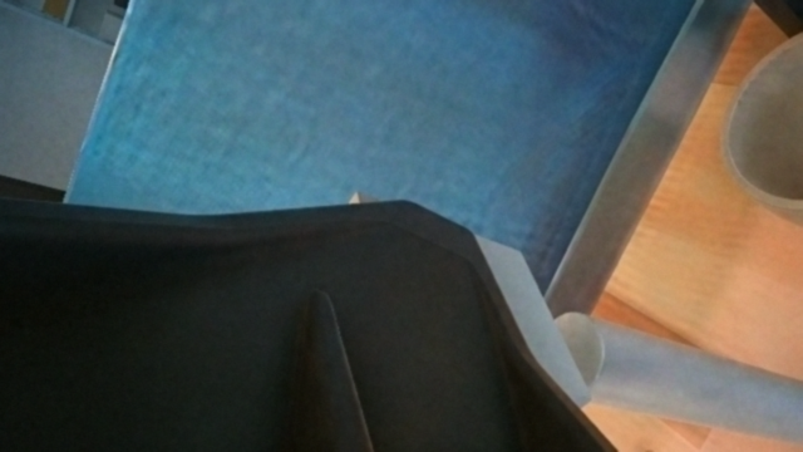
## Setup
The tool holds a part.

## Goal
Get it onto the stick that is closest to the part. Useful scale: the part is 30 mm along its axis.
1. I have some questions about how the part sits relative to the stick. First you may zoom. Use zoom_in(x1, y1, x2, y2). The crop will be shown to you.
zoom_in(410, 162, 700, 452)
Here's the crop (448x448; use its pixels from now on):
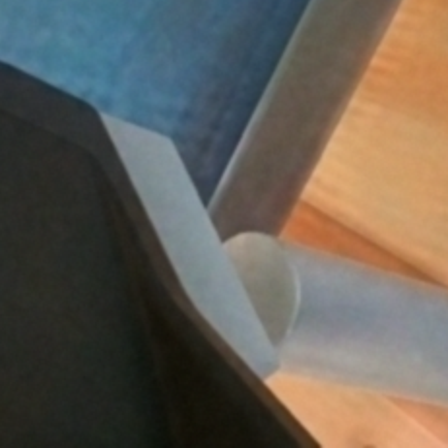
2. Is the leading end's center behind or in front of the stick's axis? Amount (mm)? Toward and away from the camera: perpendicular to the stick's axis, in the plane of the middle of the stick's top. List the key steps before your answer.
Leading end at (129, 327), stick at (243, 296)
Gap along the axis ≈ 18.1 mm
Pushed straight on, it lands at (253, 353)
Its miss has a component of 19.5 px toward the viewer
Scale that way ≈ 7.07 px/mm
Offset = 19.5 / 7.07 = 2.8 mm
Answer: In front, 2.8 mm
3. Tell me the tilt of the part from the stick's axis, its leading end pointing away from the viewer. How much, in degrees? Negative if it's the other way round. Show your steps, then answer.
If it were straight, the part would be seen about 48° from end-on
It's seen about 50° from end-on
Its tail end leans 50 - 48 = 2° away from the viewer, so its leading end points toward the viewer
Answer: -2
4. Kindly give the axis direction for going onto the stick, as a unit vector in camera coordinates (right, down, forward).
[0.82, 0.28, 0.49]
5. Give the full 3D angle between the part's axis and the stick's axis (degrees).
2°
